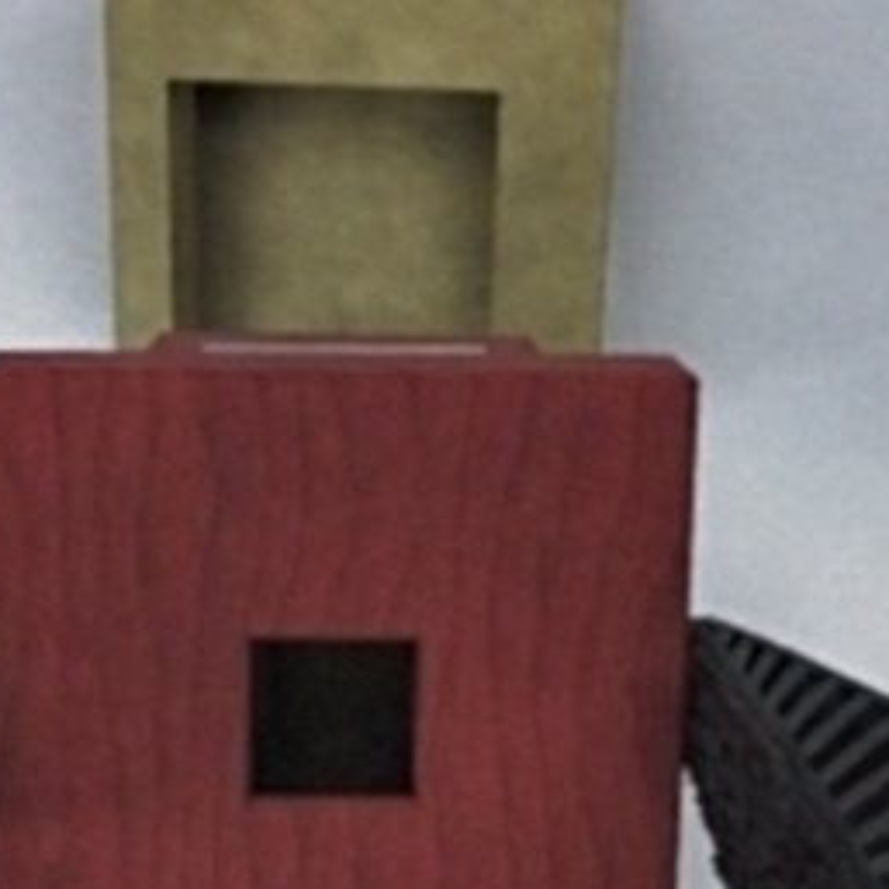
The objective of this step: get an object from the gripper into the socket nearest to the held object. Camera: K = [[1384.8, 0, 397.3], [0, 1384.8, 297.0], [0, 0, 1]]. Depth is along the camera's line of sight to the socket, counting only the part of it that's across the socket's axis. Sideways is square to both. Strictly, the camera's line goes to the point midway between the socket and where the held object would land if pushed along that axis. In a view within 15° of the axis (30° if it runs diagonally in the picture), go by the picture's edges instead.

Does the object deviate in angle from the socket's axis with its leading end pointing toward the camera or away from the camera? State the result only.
Away
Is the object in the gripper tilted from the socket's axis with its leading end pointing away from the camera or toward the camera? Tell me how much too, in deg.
10 degrees away
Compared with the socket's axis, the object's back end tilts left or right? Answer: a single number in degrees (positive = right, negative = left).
4
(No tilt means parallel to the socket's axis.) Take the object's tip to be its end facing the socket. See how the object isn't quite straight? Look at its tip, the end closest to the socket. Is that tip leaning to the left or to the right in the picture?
Left
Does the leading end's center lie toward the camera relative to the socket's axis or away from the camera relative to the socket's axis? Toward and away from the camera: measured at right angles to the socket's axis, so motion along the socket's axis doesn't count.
Away
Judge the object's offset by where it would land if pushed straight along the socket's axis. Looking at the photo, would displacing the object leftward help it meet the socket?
Yes
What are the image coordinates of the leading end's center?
(344, 514)
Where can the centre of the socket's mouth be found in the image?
(329, 249)
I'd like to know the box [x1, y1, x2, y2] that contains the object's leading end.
[156, 331, 532, 689]
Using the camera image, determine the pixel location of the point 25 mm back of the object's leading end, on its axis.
(340, 572)
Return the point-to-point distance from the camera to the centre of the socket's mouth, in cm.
23.6 cm
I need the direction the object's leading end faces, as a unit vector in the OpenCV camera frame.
[-0.02, -0.14, 0.99]
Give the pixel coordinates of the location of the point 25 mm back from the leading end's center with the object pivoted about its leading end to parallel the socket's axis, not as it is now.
(313, 593)
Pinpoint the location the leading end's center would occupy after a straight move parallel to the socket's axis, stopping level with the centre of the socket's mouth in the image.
(381, 418)
